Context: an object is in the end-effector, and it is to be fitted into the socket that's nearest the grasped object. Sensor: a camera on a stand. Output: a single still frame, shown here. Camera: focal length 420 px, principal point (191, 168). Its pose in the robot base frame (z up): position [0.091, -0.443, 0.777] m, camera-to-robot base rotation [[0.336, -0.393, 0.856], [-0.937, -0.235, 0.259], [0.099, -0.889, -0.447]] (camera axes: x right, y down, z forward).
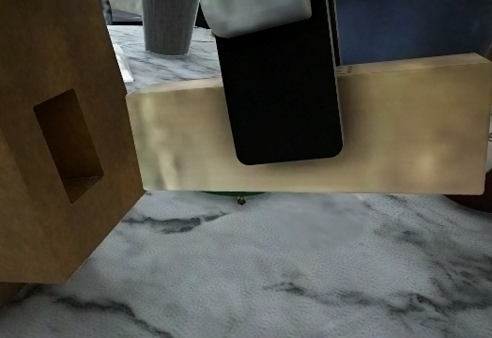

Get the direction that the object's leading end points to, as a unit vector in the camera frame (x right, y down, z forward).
[-0.92, 0.01, 0.39]
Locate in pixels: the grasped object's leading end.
(147, 136)
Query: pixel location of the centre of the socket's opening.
(72, 145)
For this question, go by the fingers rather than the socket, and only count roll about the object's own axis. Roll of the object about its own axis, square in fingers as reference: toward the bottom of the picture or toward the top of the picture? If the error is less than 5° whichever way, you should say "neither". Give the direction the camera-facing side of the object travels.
neither
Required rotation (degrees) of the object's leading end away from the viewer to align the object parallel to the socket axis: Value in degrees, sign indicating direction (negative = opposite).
0
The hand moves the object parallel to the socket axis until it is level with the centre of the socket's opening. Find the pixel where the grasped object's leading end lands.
(67, 146)
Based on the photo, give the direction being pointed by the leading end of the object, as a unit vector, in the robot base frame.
[0.02, 0.96, -0.27]
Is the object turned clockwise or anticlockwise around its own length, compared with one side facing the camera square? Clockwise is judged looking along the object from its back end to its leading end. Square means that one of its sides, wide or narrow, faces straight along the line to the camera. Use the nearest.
anticlockwise
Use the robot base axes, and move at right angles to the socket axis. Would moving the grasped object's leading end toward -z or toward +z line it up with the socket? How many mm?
0 mm
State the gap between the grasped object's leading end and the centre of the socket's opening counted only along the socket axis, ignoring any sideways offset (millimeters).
26
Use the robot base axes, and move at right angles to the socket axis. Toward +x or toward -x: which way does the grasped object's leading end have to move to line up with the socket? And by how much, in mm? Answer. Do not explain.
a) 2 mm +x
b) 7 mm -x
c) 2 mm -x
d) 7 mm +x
a
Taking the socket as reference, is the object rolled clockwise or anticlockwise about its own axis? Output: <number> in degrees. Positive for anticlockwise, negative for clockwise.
-4
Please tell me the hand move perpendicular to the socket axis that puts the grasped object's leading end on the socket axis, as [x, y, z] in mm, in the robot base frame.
[2.2, -0.1, -0.3]
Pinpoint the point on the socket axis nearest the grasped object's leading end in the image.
(150, 134)
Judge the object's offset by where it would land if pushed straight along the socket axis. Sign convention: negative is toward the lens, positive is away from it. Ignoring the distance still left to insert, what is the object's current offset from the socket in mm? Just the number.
-2
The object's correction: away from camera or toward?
Away from the camera.
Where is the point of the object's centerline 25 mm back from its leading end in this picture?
(237, 132)
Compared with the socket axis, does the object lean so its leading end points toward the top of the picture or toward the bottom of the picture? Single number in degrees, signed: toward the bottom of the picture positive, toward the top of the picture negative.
-4
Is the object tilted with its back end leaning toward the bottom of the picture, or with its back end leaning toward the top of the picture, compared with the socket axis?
down
